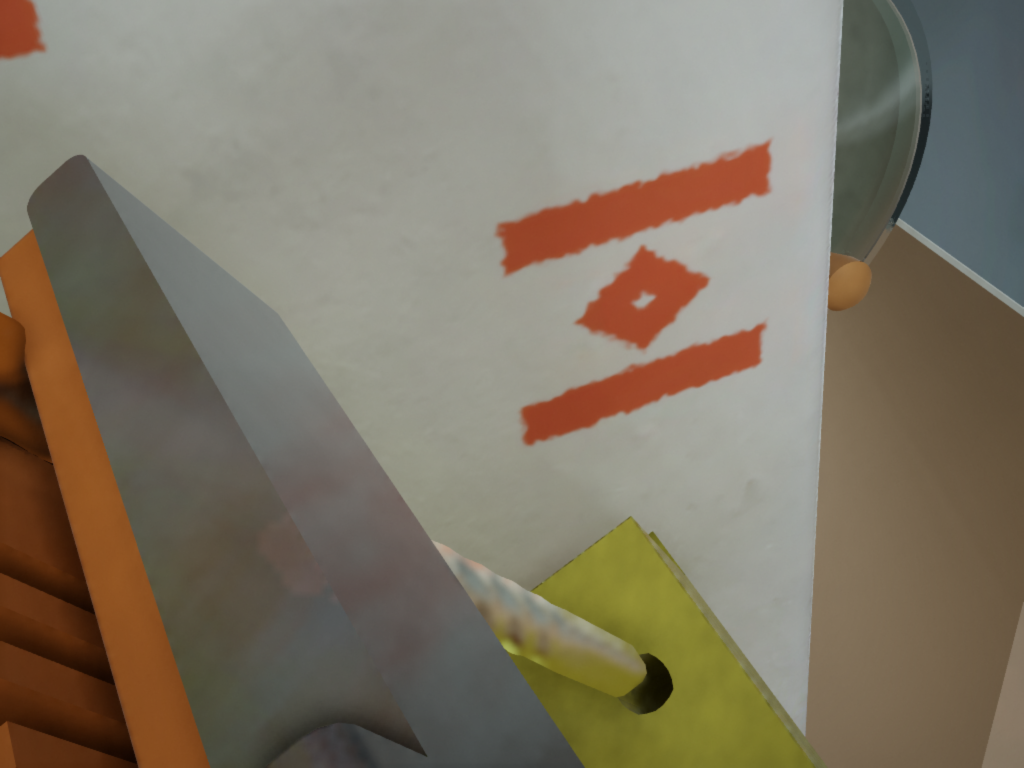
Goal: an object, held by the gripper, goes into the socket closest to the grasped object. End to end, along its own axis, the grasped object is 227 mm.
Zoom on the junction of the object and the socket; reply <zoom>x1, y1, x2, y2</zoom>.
<zoom>520, 508, 780, 768</zoom>
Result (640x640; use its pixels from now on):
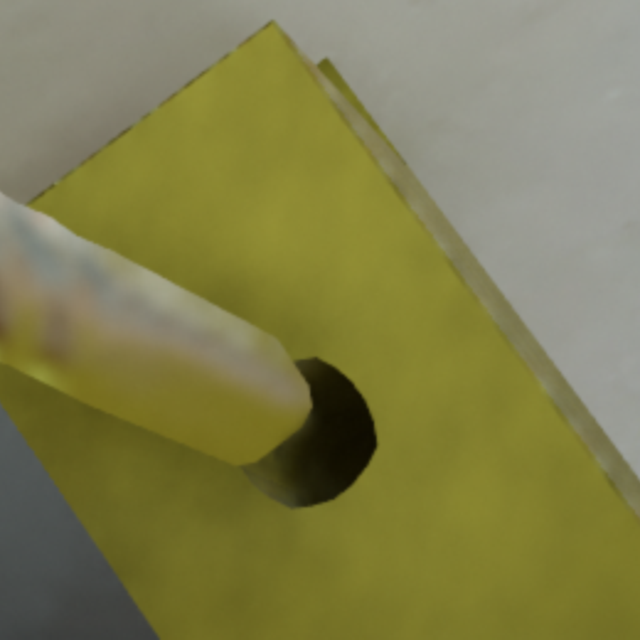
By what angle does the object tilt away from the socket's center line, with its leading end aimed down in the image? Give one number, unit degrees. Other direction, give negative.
1
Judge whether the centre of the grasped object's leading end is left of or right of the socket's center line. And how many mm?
Right, 2.0 mm
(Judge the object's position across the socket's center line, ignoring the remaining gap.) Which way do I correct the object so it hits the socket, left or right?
left
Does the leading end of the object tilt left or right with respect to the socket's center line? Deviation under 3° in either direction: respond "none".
Right
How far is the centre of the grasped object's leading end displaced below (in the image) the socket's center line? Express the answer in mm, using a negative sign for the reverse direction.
1.1
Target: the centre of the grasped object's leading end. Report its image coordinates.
(254, 399)
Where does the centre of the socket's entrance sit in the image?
(304, 432)
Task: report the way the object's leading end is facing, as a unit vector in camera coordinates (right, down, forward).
[0.39, 0.35, 0.85]
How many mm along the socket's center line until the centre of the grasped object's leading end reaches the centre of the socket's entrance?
Unclear when looking along the axis: probably 7 to 24 mm. A side view would help.
